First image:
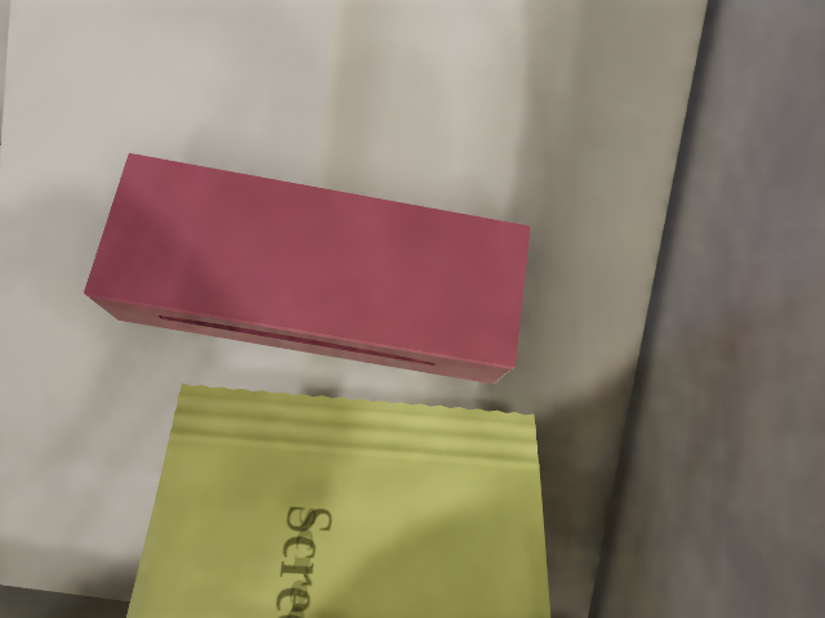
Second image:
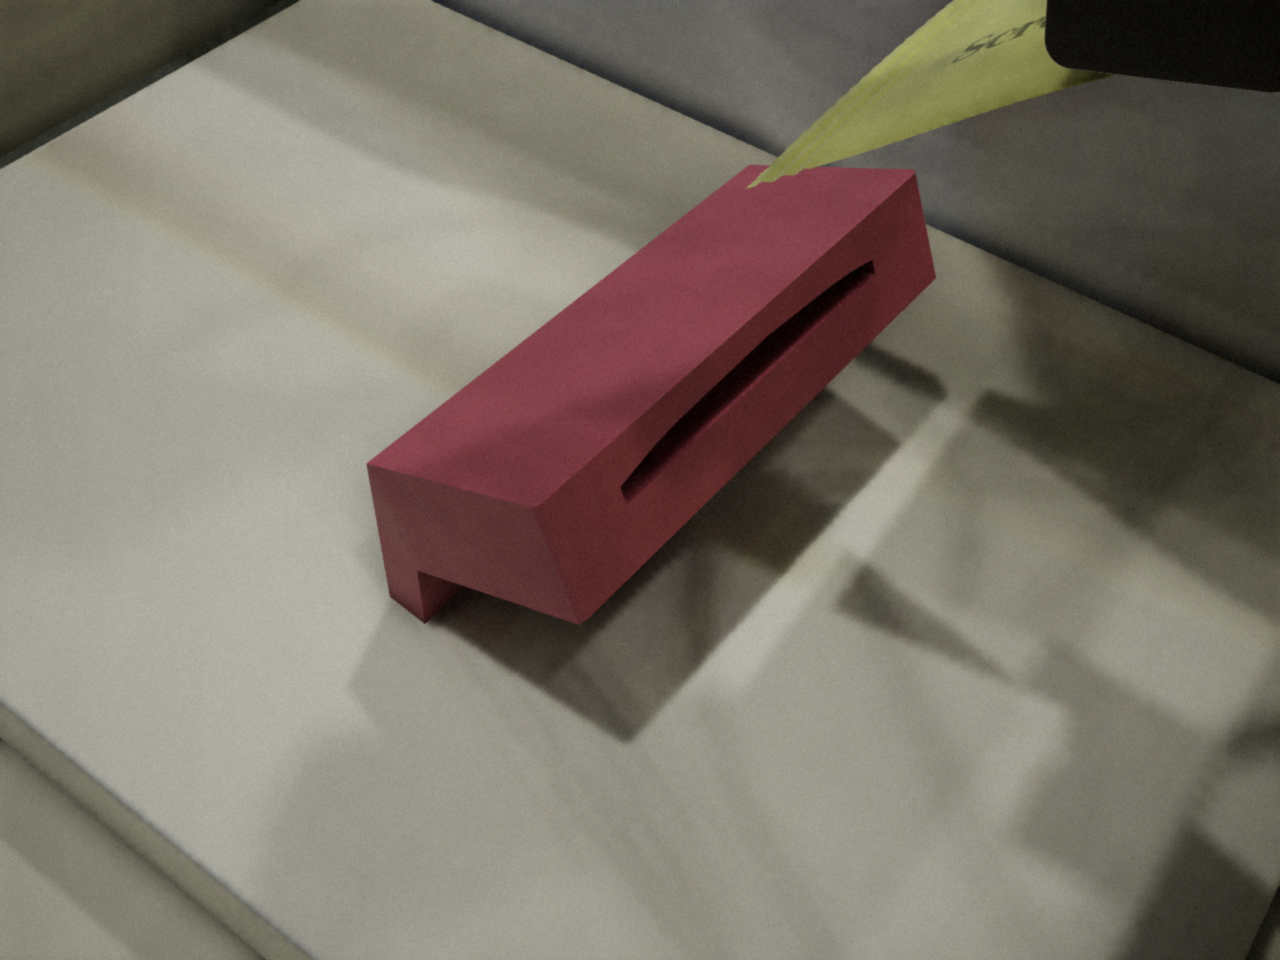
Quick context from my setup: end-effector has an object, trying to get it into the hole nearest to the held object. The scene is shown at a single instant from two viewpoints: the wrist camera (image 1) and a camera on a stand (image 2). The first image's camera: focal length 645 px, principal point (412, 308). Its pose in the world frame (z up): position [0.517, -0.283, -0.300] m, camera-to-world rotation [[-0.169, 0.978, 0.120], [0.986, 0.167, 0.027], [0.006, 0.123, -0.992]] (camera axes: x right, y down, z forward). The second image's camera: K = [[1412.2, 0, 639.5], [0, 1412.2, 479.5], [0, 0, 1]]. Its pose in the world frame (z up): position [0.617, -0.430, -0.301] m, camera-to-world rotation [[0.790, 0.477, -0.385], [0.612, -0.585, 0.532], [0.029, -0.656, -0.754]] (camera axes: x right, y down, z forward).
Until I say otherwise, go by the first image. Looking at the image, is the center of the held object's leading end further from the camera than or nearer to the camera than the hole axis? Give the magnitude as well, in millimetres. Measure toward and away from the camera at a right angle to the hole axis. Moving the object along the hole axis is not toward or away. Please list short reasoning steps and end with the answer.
The first image: leading end at (361, 397), hole at (298, 339)
The second image: leading end at (860, 81), hole at (756, 364)
Let g be the gap along the axis, d the offset away from the first image's camera, and s the offset to the right in the first image
s ≈ 13.6 mm
In the first image it looks 7.3 mm out along the axis: 0.98 g + 0.22 d - 0.01 s = 7.3
In the second image it looks -37.6 mm across the axis (down is positive): 0.84 d - 0.54 s = -37.6
Solving: g = 15.7 mm, d = -36.0 mm
Answer: nearer, 36.0 mm
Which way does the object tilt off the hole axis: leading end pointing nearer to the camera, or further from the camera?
further
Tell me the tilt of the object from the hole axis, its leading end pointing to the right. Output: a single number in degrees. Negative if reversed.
-4
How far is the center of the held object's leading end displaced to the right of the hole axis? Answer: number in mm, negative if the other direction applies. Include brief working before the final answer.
Leading end at (361, 397), hole at (298, 339)
Gap along the axis ≈ 15.6 mm
Pushed straight in, it lands at (377, 307)
Its miss has a component of 70.2 px to the right
Scale that way ≈ 5.15 px/mm
Offset = 70.2 / 5.15 = 13.6 mm
Answer: 13.6
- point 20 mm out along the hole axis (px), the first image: (278, 430)
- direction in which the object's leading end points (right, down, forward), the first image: [0.05, -0.88, 0.48]
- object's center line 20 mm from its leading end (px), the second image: (998, 40)
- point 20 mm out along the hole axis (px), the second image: (876, 382)
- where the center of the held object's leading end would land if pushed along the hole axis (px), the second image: (764, 83)
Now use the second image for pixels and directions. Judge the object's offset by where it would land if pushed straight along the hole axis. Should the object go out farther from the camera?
Yes
